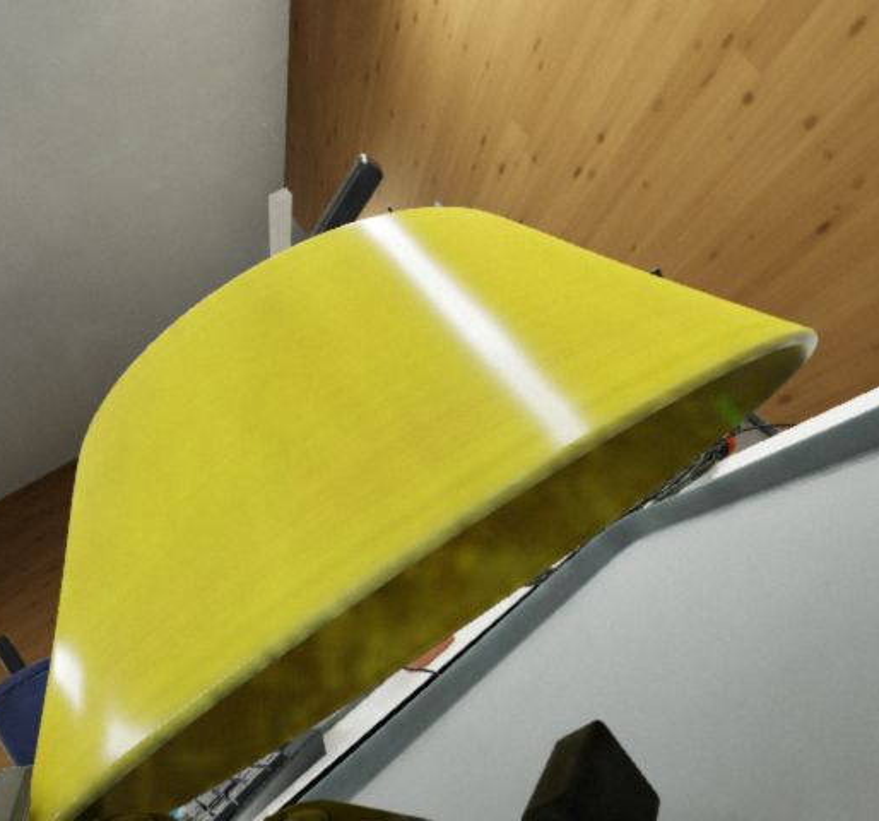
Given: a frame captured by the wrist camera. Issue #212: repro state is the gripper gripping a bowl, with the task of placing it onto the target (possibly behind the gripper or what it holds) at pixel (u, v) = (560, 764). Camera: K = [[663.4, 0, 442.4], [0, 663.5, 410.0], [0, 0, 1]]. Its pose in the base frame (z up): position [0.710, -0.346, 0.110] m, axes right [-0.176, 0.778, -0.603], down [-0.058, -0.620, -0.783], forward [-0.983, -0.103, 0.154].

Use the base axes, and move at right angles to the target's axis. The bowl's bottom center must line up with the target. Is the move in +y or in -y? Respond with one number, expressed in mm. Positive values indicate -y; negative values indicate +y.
+5.2
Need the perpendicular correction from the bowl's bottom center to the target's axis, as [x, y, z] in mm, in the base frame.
[-2.3, -5.2, 0.0]
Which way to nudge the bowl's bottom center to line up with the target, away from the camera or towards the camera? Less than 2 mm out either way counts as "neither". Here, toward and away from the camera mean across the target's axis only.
Away
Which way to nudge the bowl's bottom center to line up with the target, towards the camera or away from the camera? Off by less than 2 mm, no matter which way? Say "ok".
Away
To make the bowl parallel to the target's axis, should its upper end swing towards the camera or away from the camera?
Towards
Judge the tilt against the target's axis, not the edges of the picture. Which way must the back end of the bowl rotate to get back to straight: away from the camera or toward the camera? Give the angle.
Toward the camera, 9.4°
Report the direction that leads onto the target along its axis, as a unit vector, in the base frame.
[0.00, 0.00, -1.00]
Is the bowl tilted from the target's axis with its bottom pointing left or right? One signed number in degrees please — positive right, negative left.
-4.1
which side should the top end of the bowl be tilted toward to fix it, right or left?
left
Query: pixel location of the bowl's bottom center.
(467, 604)
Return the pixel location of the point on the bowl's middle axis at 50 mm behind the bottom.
(356, 429)
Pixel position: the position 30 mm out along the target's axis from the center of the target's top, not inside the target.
(477, 650)
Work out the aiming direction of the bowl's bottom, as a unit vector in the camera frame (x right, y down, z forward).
[0.54, 0.78, -0.32]
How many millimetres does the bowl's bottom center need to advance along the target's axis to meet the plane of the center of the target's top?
39.6 mm
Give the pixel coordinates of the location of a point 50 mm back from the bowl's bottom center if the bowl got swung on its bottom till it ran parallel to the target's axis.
(339, 429)
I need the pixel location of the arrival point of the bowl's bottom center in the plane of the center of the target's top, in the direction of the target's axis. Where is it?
(579, 755)
